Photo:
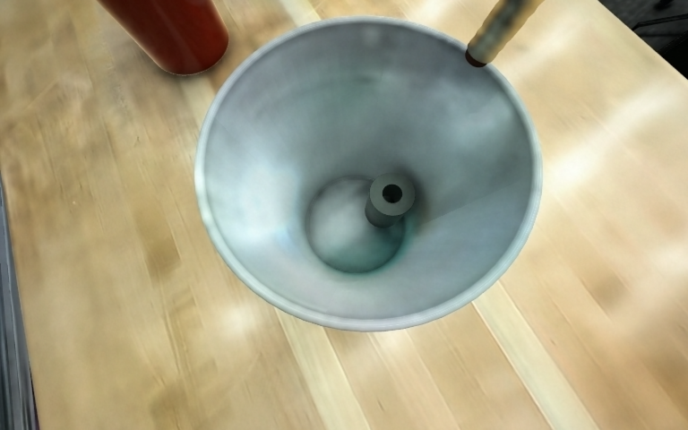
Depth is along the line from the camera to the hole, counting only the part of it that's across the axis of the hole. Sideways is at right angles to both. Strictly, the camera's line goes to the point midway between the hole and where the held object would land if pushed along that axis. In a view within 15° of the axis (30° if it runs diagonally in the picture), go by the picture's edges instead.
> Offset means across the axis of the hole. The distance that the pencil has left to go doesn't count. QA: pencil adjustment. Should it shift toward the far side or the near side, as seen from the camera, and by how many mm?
Near side, 8.8 mm

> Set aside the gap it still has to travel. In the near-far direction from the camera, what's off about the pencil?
It's too far from the camera.

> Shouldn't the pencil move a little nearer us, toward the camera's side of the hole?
Yes

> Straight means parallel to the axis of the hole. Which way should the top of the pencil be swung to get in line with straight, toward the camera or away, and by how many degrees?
Toward the camera, 10°

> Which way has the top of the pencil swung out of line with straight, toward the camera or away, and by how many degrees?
Away from the camera, 10°

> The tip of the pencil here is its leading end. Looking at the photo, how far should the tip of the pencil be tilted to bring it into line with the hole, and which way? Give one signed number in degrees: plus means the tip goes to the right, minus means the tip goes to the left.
8°

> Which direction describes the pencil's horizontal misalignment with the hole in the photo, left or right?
Right
